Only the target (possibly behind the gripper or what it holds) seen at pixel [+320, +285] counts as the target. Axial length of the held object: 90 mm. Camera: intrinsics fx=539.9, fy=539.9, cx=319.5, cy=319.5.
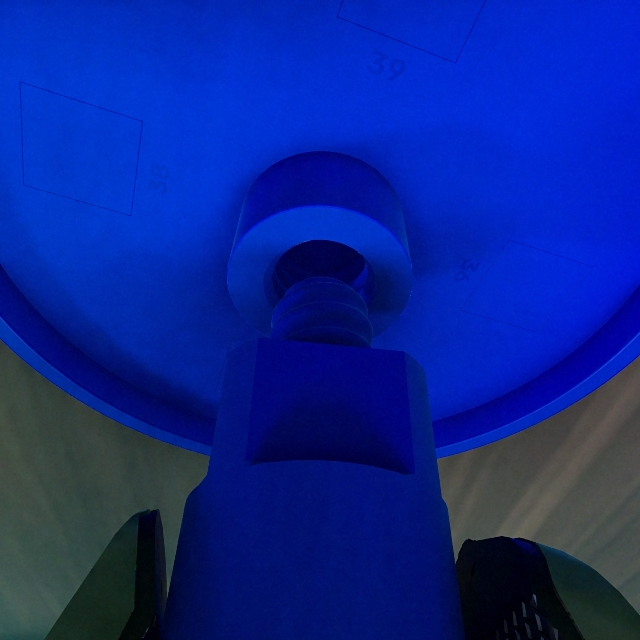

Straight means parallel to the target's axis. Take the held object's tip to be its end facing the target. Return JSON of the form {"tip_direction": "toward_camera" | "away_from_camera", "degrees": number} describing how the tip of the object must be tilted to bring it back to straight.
{"tip_direction": "away_from_camera", "degrees": 6.7}

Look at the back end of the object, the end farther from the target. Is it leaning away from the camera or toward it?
Away
